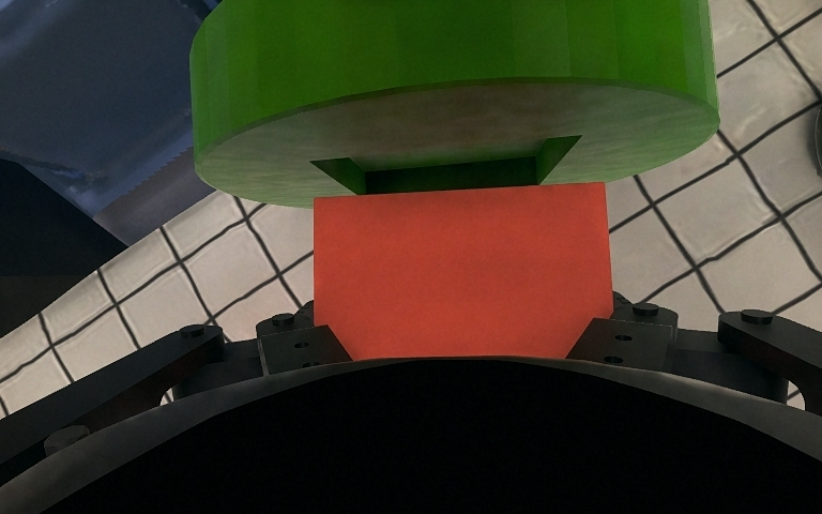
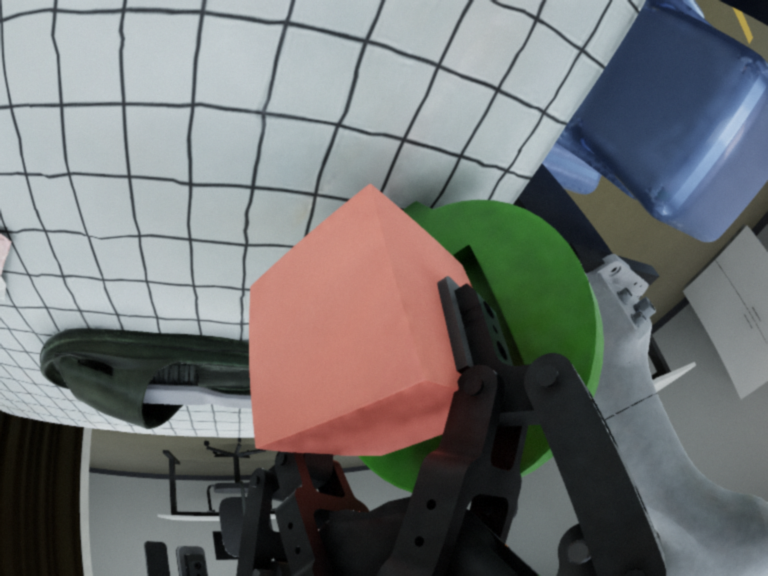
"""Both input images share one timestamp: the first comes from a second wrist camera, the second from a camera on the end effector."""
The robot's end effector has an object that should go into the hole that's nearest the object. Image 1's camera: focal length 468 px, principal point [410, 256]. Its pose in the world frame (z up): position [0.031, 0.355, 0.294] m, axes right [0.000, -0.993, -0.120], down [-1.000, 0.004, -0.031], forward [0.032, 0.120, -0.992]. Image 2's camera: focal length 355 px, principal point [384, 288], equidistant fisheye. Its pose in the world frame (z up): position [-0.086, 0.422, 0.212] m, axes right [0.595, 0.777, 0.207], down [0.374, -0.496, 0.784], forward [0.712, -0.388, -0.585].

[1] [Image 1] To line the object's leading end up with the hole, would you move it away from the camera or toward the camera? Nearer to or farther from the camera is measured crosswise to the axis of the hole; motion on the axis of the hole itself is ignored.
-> away
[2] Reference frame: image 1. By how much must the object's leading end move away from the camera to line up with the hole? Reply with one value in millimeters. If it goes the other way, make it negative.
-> 15.8
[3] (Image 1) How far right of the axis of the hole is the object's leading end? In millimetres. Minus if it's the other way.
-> 2.0
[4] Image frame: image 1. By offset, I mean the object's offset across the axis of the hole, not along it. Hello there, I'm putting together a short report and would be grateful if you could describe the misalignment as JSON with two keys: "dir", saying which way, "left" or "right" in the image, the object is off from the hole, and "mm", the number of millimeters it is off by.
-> {"dir": "right", "mm": 2.0}
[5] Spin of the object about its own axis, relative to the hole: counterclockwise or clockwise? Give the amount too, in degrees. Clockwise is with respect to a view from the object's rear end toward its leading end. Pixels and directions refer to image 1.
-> clockwise, 1°
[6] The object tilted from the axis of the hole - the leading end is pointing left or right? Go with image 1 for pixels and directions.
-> right
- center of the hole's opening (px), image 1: [446, 176]
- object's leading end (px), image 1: [455, 209]
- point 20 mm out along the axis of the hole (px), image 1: [450, 234]
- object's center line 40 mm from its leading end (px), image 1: [460, 339]
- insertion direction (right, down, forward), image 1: [-0.07, -1.00, 0.04]
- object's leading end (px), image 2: [424, 361]
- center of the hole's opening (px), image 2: [435, 336]
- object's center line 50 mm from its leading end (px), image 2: [347, 333]
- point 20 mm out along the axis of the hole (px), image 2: [411, 326]
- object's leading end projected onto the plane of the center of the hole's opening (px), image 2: [440, 366]
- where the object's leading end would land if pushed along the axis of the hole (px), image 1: [451, 165]
